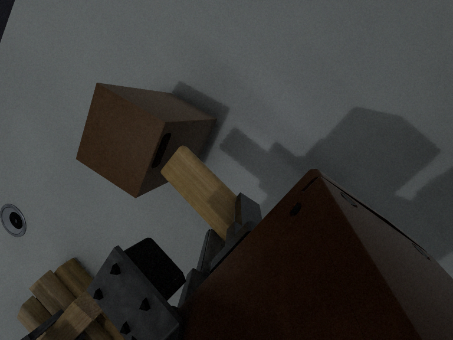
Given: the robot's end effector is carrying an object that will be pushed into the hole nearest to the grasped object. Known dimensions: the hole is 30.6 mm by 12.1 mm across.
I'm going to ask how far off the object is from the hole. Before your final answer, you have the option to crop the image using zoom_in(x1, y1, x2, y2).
zoom_in(120, 130, 260, 270)
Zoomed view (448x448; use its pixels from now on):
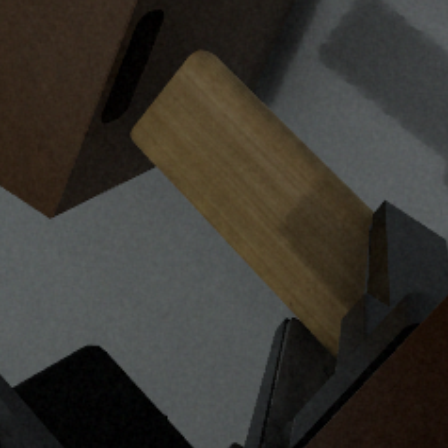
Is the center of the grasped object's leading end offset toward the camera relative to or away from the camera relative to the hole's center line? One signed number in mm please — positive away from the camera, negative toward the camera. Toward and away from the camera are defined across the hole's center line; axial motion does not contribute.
2.7
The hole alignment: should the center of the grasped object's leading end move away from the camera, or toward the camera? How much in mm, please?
Toward, 2.7 mm
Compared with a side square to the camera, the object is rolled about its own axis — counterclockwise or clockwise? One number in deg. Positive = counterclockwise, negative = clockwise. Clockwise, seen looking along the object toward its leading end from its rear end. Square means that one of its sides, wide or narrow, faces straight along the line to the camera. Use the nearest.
19
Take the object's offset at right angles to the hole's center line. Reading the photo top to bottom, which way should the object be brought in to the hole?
Toward the top
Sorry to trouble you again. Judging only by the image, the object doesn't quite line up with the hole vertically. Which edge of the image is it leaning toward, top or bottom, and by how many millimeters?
Bottom, 0.8 mm
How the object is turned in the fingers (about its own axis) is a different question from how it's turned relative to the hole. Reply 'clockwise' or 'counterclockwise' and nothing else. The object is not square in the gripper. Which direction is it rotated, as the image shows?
clockwise
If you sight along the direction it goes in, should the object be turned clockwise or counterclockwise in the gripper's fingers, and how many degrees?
Counterclockwise, 10 degrees
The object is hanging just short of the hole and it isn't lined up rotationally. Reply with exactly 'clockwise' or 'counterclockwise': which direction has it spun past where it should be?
clockwise
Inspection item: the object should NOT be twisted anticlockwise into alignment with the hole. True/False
False
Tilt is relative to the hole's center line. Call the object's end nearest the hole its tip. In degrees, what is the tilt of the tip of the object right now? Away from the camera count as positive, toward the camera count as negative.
+5°
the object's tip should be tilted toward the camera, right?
yes
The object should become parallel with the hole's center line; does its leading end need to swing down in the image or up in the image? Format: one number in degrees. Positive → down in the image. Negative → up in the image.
13
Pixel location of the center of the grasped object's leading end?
(168, 93)
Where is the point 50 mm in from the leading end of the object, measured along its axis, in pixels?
(312, 240)
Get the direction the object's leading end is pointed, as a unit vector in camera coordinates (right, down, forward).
[-0.70, -0.67, 0.26]
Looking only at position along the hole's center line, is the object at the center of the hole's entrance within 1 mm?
No
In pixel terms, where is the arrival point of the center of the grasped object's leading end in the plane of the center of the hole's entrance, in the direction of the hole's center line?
(134, 72)
